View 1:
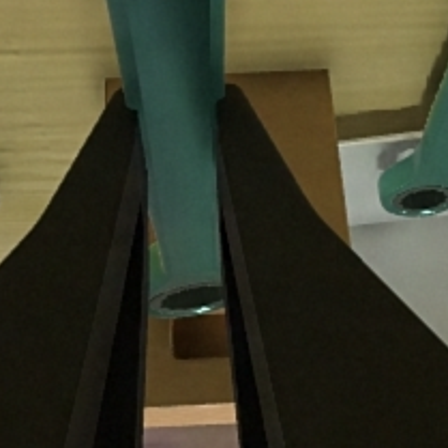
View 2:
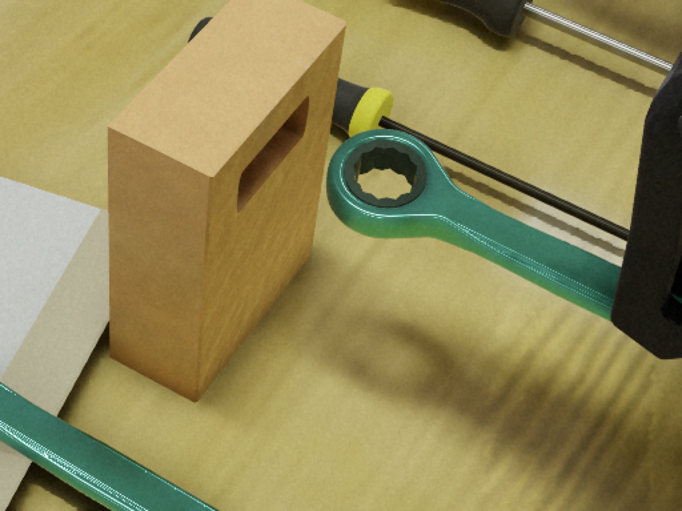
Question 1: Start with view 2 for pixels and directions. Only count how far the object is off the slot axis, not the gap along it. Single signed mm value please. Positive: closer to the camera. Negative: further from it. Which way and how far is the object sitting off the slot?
-9.4

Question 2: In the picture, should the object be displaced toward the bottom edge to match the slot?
Yes

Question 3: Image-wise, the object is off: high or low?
High

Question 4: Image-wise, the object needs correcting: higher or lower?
Lower
